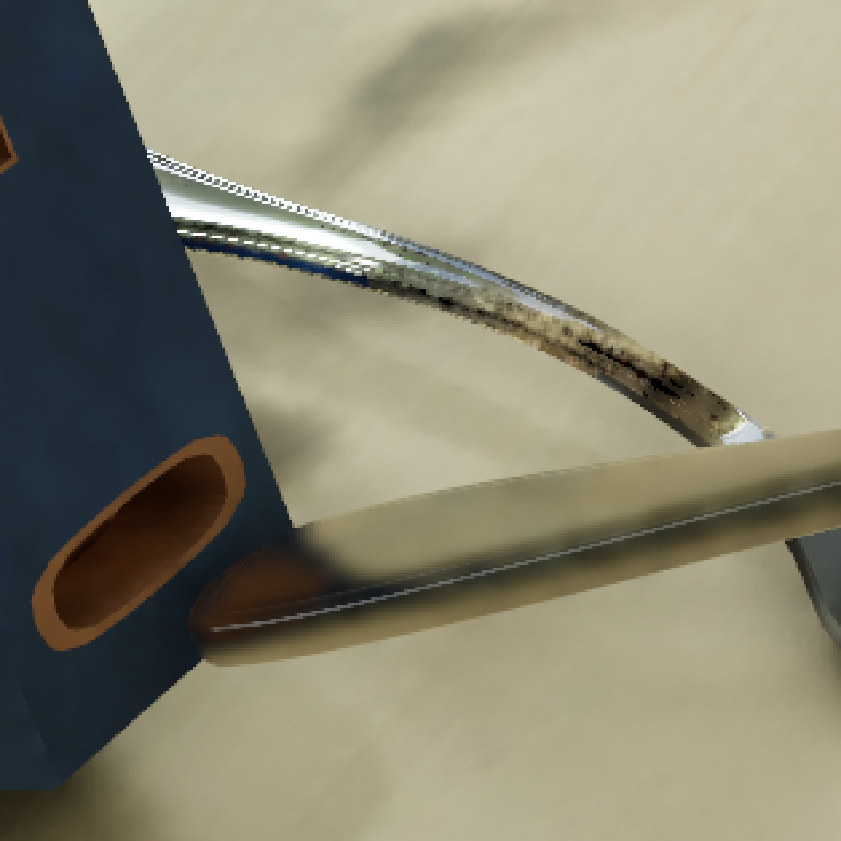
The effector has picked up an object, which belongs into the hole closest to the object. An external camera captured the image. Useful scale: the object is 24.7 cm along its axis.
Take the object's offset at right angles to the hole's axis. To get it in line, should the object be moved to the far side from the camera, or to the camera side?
To the camera side, 6.0 mm.
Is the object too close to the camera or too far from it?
Too far
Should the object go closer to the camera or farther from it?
Closer
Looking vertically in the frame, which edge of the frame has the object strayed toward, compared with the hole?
The bottom edge
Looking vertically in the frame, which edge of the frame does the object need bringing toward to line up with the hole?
The top edge
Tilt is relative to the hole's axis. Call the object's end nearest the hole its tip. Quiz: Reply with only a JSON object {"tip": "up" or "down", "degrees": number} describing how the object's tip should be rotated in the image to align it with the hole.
{"tip": "up", "degrees": 8}
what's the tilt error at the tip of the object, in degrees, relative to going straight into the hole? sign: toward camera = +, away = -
+3°
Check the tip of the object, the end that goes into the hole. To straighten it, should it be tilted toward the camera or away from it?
Away from it
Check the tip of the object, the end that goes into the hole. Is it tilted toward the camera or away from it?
Toward the camera
